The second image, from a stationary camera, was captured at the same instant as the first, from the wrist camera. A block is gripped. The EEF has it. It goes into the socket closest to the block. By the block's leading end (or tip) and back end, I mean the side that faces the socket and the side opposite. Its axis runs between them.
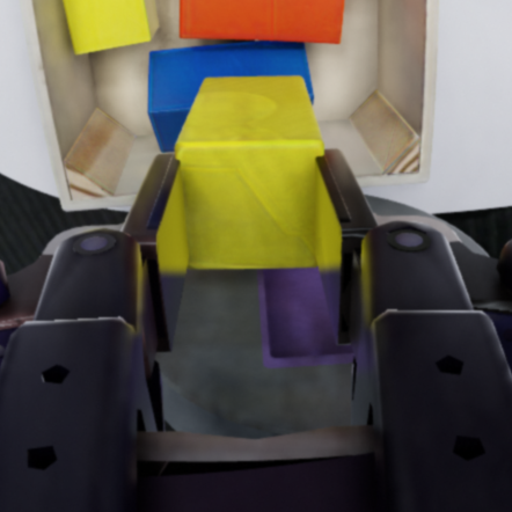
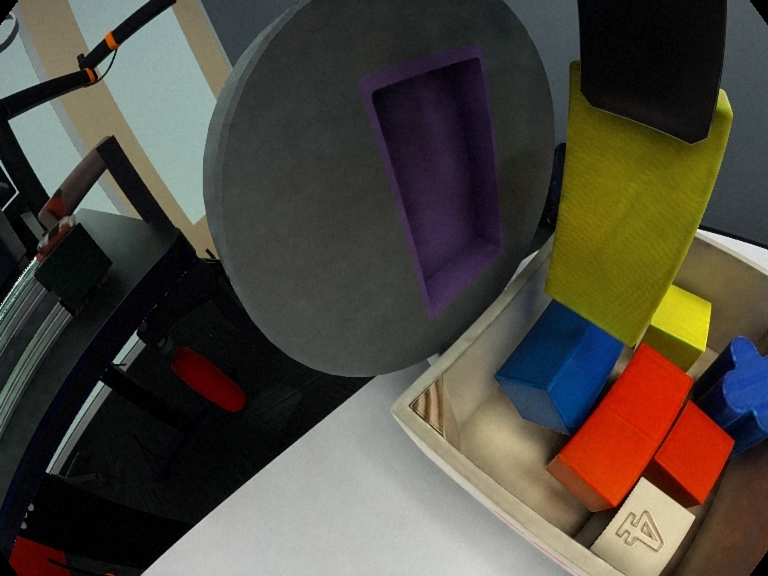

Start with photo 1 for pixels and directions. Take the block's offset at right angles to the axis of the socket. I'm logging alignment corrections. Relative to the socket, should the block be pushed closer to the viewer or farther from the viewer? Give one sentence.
It should be pushed farther from the viewer.

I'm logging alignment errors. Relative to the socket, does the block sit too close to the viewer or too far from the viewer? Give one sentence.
It sits too close to the viewer.

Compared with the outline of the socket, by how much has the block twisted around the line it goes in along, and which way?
Clockwise, 3°.

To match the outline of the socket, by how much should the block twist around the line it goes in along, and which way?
Anticlockwise, 3°.

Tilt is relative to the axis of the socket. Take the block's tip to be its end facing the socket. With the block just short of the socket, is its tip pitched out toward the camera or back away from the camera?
Out toward the camera

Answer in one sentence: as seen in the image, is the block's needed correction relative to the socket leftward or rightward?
Its needed correction is rightward.

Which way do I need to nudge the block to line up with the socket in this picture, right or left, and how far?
Right, 18.6 mm

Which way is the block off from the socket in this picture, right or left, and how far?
Left, 18.6 mm
